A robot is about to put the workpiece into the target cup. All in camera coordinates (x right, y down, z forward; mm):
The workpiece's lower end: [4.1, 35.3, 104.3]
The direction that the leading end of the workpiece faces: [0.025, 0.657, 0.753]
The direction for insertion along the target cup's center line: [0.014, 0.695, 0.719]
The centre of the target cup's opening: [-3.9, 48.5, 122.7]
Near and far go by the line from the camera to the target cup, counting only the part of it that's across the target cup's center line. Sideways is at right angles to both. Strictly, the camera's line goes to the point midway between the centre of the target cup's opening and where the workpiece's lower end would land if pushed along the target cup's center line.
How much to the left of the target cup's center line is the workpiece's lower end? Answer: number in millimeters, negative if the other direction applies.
-8.1
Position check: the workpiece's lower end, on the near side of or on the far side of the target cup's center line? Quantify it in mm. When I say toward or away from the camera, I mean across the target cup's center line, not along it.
3.5 mm to the near side
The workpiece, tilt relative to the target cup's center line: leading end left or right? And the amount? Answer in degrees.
1° right
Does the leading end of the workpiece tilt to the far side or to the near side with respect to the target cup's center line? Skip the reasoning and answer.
far side
